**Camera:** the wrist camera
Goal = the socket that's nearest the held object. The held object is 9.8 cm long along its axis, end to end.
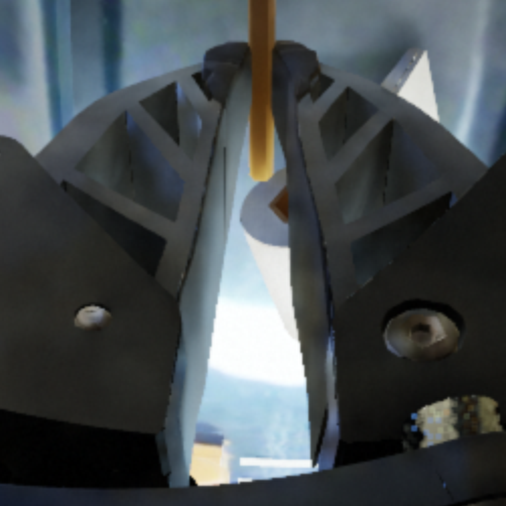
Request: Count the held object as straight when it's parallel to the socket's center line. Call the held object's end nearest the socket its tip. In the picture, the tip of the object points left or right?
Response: left
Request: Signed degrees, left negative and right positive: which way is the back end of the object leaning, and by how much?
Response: +15°
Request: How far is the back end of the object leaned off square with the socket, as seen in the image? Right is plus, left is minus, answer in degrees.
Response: 15°
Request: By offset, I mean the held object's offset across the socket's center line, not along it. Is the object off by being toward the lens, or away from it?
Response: Away from the lens, 9 mm.
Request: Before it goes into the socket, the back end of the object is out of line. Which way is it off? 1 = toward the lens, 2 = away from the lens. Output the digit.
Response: 1
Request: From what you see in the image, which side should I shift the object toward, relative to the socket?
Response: The right
